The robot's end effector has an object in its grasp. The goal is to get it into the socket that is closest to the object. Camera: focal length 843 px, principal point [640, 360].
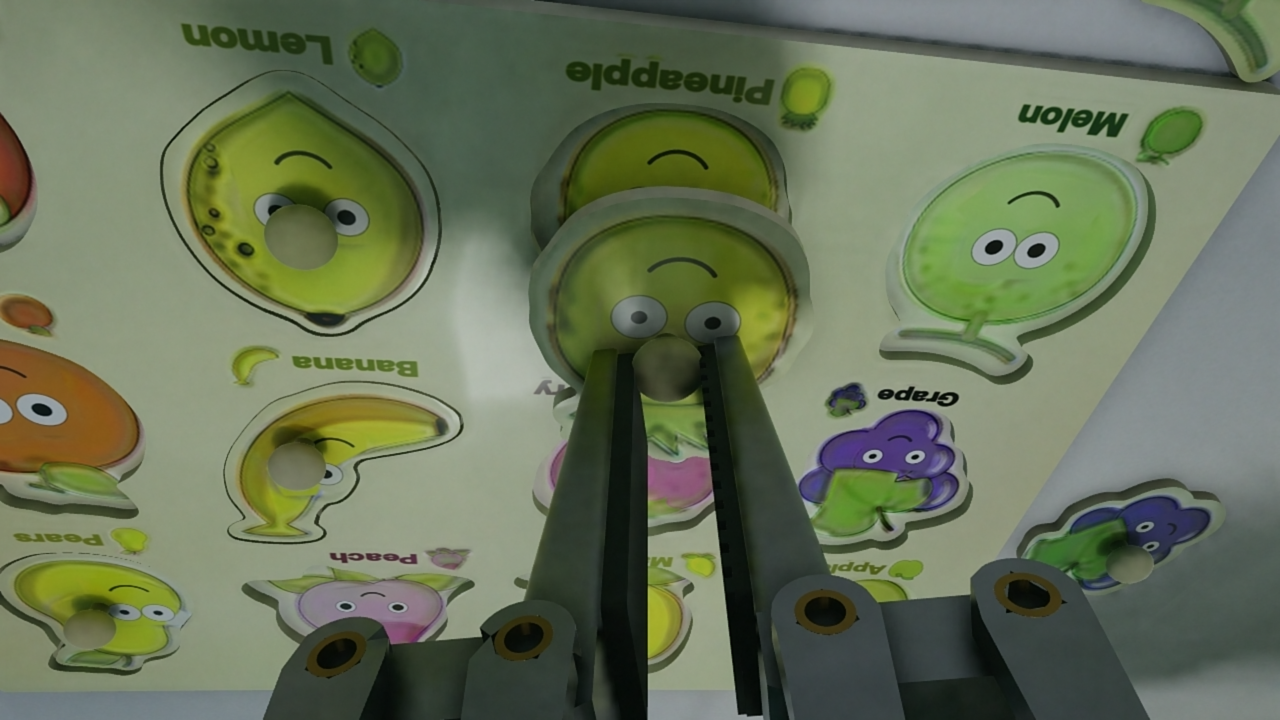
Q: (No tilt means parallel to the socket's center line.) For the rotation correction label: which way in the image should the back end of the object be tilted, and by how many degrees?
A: Right, 3°

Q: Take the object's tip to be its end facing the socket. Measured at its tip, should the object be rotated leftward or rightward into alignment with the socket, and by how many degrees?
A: Leftward, 3°

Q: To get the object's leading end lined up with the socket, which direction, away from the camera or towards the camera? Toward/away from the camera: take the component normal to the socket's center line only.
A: towards
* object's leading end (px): [668, 336]
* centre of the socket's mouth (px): [657, 254]
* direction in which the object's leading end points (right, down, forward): [-0.01, -0.68, 0.73]
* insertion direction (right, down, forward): [-0.06, -0.66, 0.75]
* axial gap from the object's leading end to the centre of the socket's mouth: 23.1 mm
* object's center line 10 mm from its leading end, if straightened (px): [673, 373]
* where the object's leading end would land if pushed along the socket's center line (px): [659, 263]
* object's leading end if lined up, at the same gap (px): [666, 326]
